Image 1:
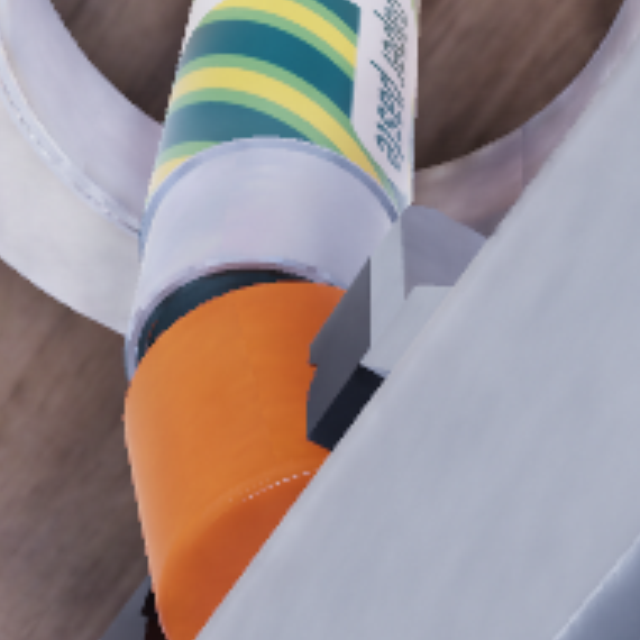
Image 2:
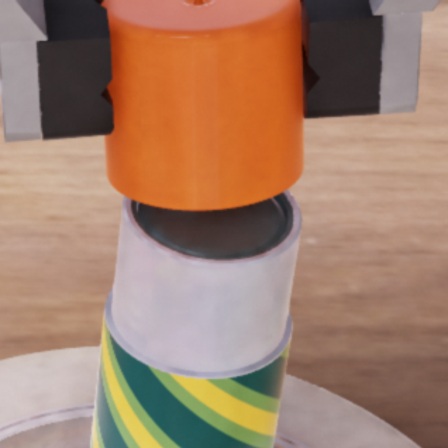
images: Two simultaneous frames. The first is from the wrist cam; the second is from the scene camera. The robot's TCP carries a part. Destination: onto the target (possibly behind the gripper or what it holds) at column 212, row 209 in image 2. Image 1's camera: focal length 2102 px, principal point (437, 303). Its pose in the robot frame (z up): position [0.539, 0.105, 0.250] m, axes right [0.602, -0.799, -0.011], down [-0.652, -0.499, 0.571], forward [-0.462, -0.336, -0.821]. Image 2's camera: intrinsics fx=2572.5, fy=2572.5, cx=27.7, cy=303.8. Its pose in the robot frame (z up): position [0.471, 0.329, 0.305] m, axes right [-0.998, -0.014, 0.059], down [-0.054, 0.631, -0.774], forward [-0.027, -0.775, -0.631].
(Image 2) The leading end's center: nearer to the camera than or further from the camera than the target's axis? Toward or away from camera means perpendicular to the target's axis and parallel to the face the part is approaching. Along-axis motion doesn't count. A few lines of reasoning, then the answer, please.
Image 2: leading end at (205, 168), target at (212, 209)
Image 1: leading end at (275, 405), target at (258, 369)
Let g be the gap along the axis, d the offset away from image 2's camera, and s the offset to the right in image 2
s ≈ -1.7 mm
In image 2 it looks 5.4 mm out along the axis: 0.8 g + 0.6 d = 5.4
In image 1 it looks 1.9 mm across the axis (right is positive): 0.82 d - 0.57 s = 1.9
Solving: g = 5.9 mm, d = 1.1 mm
=> further
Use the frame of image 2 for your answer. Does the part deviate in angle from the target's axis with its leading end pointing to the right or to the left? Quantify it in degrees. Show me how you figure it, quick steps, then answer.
Leading end at (205, 168)
20 mm back along its center line: (199, 28)
If it were straight, that would be at (220, 43)
The difference has a component of 23.0 px to the left
At about 7.71 px/mm, that's 23.0 / 7.71 = 3.0 mm
Its tail end leans asin(3.0 / 20) = 9° that way, so its leading end points to the right
=> right, 9 degrees
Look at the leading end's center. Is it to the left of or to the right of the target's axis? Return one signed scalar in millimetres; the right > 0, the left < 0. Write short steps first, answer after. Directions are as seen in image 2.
Leading end at (205, 168), target at (212, 209)
Gap along the axis ≈ 5.8 mm
Pushed straight on, it lands at (200, 202)
Its miss has a component of 12.8 px to the left
Scale that way ≈ 7.4 px/mm
Offset = 12.8 / 7.4 = 1.7 mm
=> -1.7
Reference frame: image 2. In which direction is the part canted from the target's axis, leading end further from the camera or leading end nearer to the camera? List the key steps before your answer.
If it were straight, the part would be seen about 54° from end-on
It's seen about 65° from end-on
Its tail end leans 65 - 54 = 11° further from the camera, so its leading end points nearer to the camera
=> nearer
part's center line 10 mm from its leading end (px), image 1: (295, 478)
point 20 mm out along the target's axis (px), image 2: (228, 87)
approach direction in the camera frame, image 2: [-0.06, 0.77, 0.63]
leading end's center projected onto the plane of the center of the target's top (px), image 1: (280, 365)
